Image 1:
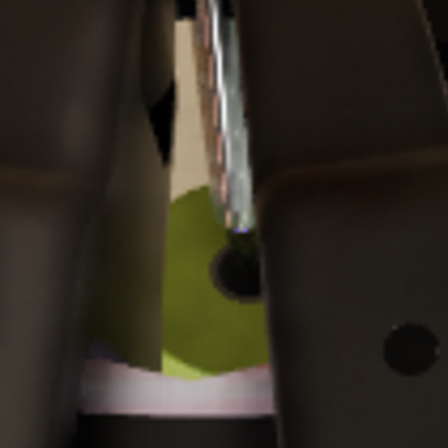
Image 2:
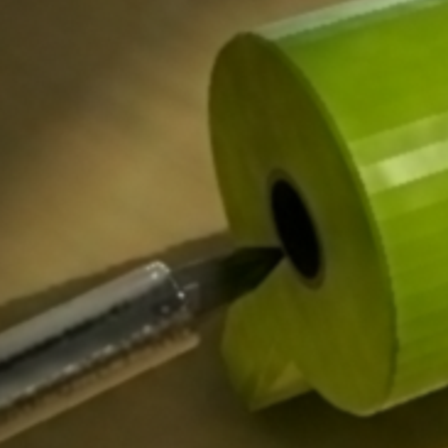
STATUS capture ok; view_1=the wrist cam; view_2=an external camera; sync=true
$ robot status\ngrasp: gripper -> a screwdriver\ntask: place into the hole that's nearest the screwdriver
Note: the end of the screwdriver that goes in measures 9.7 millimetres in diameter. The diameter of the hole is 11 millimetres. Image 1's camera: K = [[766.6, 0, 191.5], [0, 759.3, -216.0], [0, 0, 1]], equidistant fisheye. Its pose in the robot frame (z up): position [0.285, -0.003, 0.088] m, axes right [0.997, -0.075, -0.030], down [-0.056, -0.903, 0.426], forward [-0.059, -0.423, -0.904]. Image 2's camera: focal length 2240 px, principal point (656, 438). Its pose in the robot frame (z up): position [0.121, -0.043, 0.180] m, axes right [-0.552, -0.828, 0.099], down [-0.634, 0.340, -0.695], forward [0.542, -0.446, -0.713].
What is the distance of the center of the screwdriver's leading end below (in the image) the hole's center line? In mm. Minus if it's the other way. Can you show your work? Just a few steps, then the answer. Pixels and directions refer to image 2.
Leading end at (282, 251), hole at (295, 229)
Gap along the axis ≈ 1.7 mm
Pushed straight in, it lands at (297, 246)
Its miss has a component of 17.2 px toward the bottom of the picture
Scale that way ≈ 9.54 px/mm
Offset = 17.2 / 9.54 = 1.8 mm
So: 1.8

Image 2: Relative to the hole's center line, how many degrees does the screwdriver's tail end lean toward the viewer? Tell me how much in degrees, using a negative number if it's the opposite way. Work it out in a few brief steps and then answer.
If it were straight, the screwdriver would be seen about 71° from end-on
It's seen about 76° from end-on
Its tail end leans 76 - 71 = 5° away from the viewer, so its leading end points toward the viewer
So: -5

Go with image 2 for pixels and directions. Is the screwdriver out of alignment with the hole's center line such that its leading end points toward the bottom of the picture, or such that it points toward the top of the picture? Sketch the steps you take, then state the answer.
Leading end at (282, 251)
30 mm back along its center line: (21, 377)
If it were straight, that would be at (11, 342)
The difference has a component of 36.0 px toward the bottom of the picture
At about 10.05 px/mm, that's 36.0 / 10.05 = 3.6 mm
Its tail end leans asin(3.6 / 30) = 7° that way, so its leading end points toward the top of the picture
So: Up

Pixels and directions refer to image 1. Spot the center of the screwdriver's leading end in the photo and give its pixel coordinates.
(247, 254)

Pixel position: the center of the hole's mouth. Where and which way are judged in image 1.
(250, 269)

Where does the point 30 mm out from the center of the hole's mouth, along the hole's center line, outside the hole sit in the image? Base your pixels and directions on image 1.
(245, 173)

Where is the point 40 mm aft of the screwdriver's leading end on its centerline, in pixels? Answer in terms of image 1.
(232, 82)

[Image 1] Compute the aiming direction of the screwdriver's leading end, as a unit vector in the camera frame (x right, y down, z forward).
[0.10, 0.95, 0.29]

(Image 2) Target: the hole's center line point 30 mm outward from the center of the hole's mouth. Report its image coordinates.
(23, 319)

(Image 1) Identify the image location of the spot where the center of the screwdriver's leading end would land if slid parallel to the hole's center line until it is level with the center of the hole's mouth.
(247, 259)

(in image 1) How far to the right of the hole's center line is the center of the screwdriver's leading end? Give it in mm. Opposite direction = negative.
-0.3

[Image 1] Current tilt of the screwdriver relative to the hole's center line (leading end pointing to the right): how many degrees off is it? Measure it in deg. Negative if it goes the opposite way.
1
